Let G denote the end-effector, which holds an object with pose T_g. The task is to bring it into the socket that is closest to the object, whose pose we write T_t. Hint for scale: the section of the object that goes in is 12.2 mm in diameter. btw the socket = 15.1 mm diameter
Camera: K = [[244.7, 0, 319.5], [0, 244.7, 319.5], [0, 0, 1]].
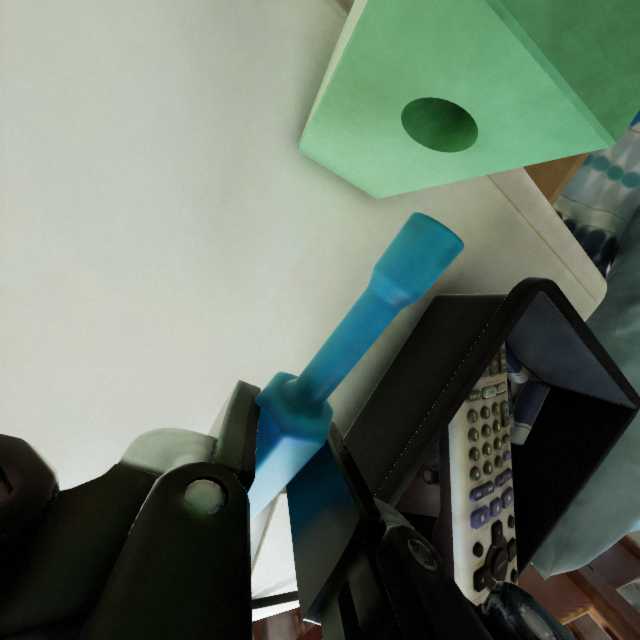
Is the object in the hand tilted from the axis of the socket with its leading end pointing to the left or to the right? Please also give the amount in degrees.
Right, 11°

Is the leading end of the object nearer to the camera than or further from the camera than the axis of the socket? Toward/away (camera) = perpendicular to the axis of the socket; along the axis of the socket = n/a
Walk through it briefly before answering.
Leading end at (438, 229), socket at (437, 128)
Gap along the axis ≈ 16.7 mm
Pushed straight in, it lands at (487, 139)
Its miss has a component of 5.7 px nearer to the camera
Scale that way ≈ 3.53 px/mm
Offset = 5.7 / 3.53 = 1.6 mm
Answer: Nearer

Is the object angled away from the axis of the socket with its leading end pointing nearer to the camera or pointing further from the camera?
Nearer

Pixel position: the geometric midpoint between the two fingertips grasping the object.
(271, 428)

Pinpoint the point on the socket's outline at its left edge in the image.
(400, 115)

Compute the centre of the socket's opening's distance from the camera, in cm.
6.4 cm

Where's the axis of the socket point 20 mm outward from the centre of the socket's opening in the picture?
(387, 228)

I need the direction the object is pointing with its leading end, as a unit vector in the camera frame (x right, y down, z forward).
[0.55, -0.76, -0.33]

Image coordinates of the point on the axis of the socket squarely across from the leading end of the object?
(395, 213)

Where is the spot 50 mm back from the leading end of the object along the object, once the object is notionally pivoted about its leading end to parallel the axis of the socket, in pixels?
(330, 425)
